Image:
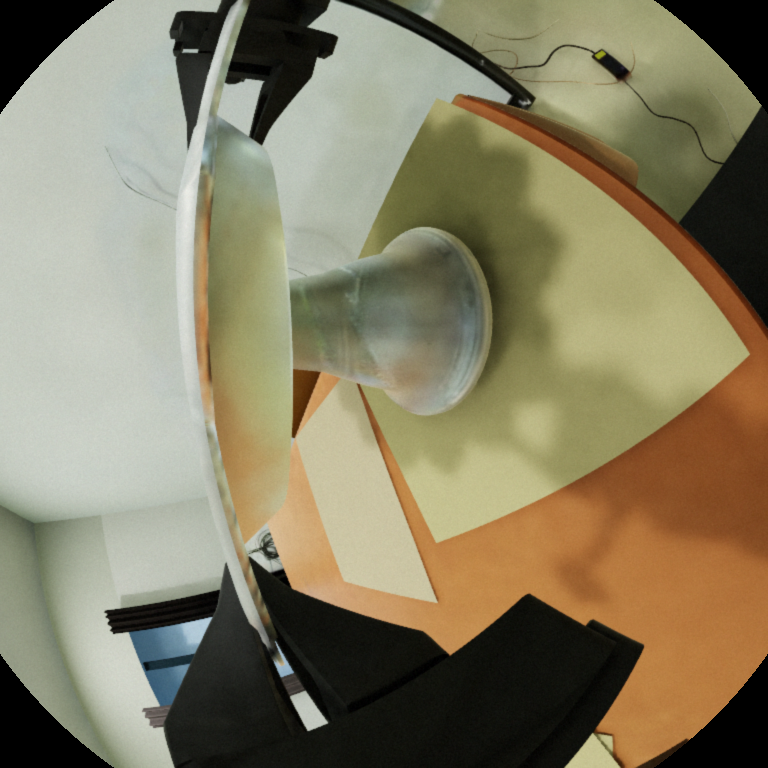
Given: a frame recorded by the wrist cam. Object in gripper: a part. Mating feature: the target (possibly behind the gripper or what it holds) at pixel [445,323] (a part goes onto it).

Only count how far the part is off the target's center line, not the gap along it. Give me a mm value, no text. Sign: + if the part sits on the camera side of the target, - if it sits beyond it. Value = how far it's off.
-17.5
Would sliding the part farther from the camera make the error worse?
Yes
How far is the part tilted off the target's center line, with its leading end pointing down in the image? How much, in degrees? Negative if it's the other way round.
0
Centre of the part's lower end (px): [418, 321]
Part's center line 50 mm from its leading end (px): [361, 321]
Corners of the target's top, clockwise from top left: [436, 97], [751, 354], [435, 543], [330, 321]
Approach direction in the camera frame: [0.82, -0.13, 0.55]
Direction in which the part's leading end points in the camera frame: [0.83, -0.12, 0.54]
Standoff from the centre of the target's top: 0.0117 m
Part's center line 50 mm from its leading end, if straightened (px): [361, 322]
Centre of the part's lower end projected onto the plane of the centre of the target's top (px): [430, 321]
